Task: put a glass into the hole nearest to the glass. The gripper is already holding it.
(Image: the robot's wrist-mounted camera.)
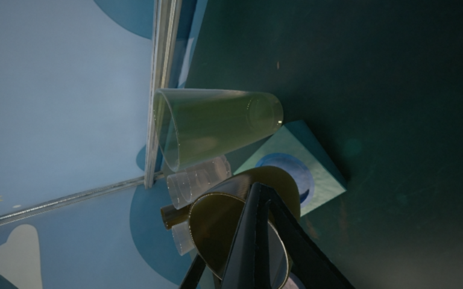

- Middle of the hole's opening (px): [281, 182]
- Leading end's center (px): [273, 188]
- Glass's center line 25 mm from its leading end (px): [263, 201]
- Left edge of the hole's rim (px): [256, 176]
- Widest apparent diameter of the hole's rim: 56 px
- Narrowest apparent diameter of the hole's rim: 47 px
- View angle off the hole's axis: 30 degrees
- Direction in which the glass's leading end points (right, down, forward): [0.51, -0.26, 0.82]
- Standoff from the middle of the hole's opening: 27.0 mm
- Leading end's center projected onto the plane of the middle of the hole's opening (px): [281, 178]
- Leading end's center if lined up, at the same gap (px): [272, 193]

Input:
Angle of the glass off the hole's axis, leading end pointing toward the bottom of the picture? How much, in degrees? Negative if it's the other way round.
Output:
-1

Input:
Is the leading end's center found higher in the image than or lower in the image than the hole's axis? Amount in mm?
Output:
5.5 mm higher

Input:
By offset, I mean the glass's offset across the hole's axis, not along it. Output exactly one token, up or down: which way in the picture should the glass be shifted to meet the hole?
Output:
down
